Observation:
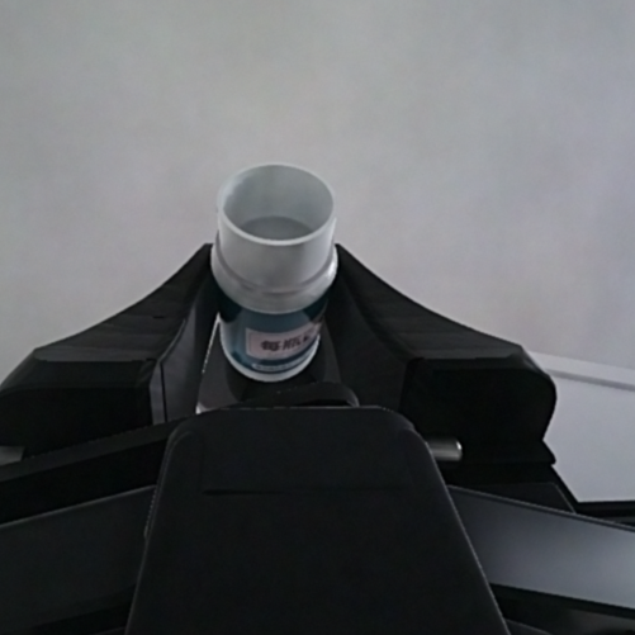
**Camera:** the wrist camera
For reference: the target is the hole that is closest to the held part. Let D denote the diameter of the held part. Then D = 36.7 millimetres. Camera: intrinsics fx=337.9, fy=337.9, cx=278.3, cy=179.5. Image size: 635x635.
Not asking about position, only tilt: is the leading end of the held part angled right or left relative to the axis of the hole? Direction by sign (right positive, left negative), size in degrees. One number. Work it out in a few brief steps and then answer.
Leading end at [269, 330]
50 mm back along its center line: [274, 245]
If it were straight, that would be at [254, 227]
The difference has a component of 17.3 px right
At about 3.37 px/mm, that's 17.3 / 3.37 = 5.1 mm
Its rear end leans asin(5.1 / 50) = 6° that way, so its leading end points left
Final answer: -6
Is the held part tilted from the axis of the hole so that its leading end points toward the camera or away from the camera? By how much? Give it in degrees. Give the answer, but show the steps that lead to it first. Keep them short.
If it were straight, the held part would be seen about 36° from end-on
It's seen about 27° from end-on
Its rear end leans 36 - 27 = 9° toward the camera, so its leading end points away from the camera
Final answer: away, 9°
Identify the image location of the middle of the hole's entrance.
[275, 359]
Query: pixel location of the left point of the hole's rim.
[224, 369]
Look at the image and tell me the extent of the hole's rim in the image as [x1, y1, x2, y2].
[224, 316, 326, 415]
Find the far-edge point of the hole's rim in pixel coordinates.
[268, 316]
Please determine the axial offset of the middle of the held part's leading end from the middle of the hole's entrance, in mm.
18.8 mm
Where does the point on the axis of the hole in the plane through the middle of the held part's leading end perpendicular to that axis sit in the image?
[270, 330]
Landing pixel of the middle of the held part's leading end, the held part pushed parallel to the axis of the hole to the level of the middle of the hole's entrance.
[274, 359]
